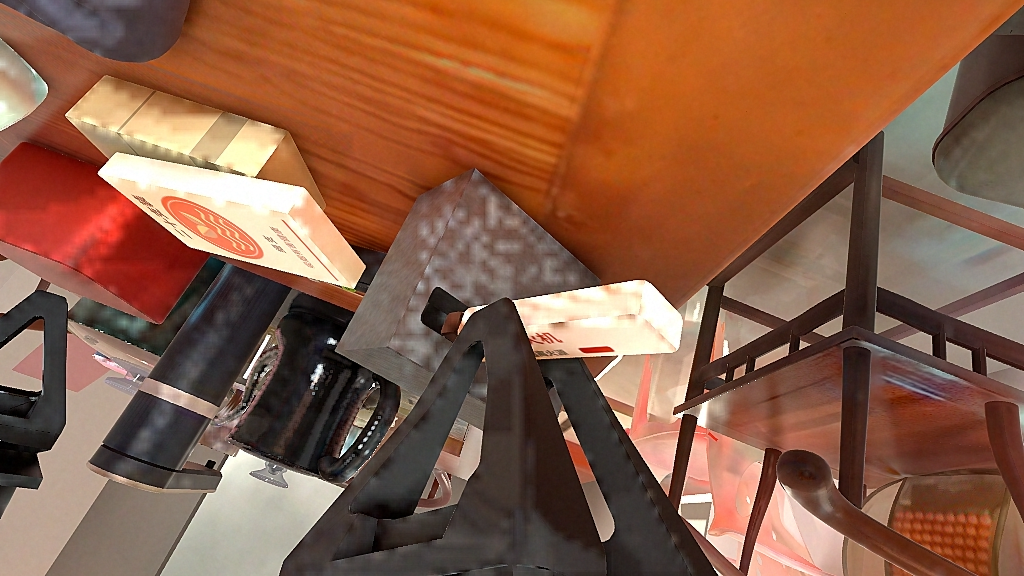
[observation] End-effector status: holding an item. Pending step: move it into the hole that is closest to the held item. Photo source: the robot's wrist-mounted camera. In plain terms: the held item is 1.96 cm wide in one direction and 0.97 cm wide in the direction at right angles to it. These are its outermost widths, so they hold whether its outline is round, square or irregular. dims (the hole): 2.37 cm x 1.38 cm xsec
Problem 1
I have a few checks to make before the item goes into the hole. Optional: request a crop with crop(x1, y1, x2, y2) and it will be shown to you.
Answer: crop(360, 230, 640, 510)
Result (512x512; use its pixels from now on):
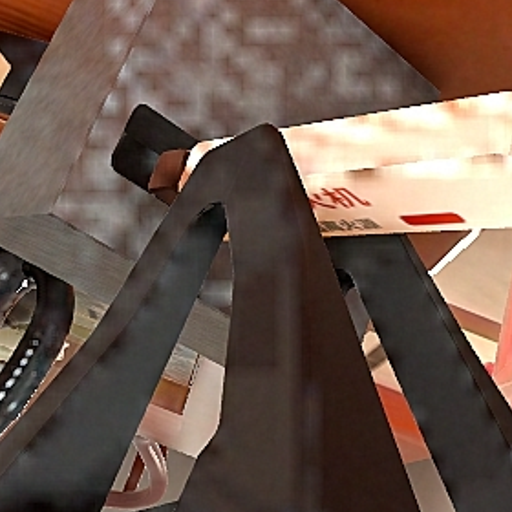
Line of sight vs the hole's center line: 34.2 degrees
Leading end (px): [186, 196]
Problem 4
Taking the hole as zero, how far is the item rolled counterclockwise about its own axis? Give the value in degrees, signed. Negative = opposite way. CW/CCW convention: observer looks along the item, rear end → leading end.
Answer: 1.3
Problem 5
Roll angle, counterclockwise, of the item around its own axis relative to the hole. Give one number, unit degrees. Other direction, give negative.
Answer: 1.3
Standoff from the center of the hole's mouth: 3.0 mm
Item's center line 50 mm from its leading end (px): [411, 172]
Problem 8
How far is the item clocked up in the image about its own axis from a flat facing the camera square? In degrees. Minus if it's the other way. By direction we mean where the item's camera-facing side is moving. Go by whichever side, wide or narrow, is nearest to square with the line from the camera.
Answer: 32.1
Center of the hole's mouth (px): [173, 165]
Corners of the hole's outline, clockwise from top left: [138, 98], [233, 165], [206, 229], [106, 166]
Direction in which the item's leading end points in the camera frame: [-0.70, 0.13, 0.70]
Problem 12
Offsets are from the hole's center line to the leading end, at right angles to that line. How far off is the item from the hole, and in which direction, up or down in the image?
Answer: 5.7 mm down
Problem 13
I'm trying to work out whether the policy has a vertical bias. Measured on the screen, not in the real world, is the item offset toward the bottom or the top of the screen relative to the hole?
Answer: Bottom
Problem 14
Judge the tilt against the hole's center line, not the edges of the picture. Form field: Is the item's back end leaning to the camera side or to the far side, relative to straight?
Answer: The back end leans 4.7° to the far side.
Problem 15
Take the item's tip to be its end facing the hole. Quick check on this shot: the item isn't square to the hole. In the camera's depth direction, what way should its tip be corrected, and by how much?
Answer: Away from the camera, 4.7°
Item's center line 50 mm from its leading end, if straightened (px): [393, 177]
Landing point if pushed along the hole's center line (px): [177, 197]
